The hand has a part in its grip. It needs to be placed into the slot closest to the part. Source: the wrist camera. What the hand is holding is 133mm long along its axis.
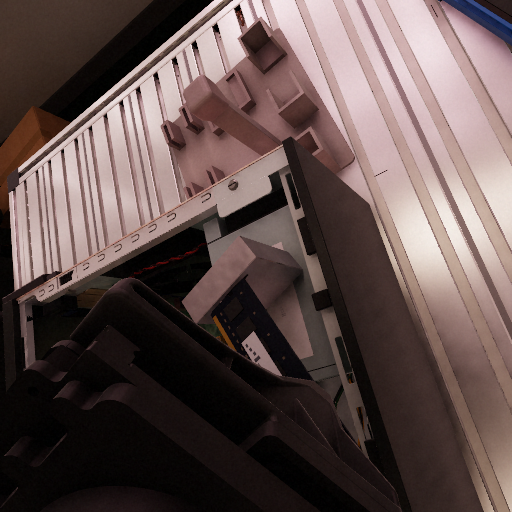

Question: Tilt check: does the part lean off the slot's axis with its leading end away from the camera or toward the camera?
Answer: Away
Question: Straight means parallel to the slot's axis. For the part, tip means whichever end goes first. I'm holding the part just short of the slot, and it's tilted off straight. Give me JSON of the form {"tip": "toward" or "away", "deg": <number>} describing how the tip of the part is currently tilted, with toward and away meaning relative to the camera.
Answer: {"tip": "away", "deg": 3}
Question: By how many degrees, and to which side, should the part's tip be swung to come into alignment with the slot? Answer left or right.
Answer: 3 degrees, left
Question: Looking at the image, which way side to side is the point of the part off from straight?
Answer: Right
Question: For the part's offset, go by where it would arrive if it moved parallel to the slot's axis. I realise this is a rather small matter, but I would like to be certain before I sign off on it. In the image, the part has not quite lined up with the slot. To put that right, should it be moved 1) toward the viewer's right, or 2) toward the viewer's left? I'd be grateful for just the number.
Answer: 1
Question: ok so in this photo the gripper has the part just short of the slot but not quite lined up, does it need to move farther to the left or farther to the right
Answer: farther to the right
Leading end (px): (226, 296)
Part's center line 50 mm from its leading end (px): (273, 369)
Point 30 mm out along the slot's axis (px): (259, 334)
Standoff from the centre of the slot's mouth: 1.4 mm
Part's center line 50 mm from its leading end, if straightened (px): (277, 368)
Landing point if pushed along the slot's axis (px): (225, 294)
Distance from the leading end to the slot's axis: 3.5 mm
